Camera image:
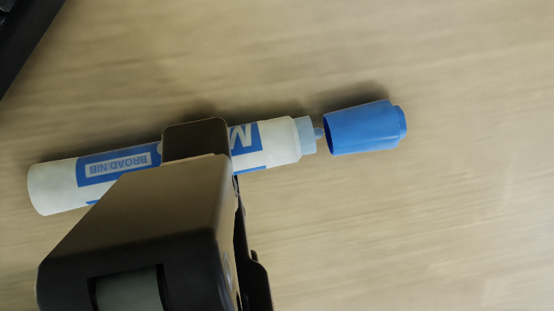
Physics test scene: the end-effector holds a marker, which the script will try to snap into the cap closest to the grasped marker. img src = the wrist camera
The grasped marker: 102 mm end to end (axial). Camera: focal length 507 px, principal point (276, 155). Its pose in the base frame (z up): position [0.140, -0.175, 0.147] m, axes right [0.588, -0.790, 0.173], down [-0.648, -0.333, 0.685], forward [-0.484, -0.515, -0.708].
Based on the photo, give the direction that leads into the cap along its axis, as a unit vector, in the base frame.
[0.69, -0.73, 0.00]

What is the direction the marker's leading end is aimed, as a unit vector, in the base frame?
[0.69, -0.73, 0.01]

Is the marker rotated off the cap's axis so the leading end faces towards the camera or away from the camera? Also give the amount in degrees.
0 deg

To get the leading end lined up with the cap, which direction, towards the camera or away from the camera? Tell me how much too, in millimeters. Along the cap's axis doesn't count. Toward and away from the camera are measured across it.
Unclear from this view: probably between 6 mm towards and 5 mm away. I'd look again from closer, or from another side.

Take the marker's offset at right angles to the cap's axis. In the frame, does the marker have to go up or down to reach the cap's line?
It has to go down in the frame.

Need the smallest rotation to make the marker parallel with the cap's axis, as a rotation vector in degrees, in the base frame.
[0, 0, 0]

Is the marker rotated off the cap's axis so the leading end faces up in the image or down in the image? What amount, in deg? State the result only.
0 deg

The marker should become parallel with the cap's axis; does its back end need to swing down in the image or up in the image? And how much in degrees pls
0 deg

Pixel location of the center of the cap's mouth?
(328, 135)

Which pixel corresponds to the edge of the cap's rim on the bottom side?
(332, 154)

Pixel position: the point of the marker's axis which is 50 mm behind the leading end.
(186, 159)

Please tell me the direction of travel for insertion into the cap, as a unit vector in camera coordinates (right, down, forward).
[0.98, -0.20, 0.04]

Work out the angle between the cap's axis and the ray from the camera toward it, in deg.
82 deg

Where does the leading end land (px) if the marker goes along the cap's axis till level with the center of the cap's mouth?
(327, 131)

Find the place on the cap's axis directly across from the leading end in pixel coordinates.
(324, 136)

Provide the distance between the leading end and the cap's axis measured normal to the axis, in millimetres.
2 mm
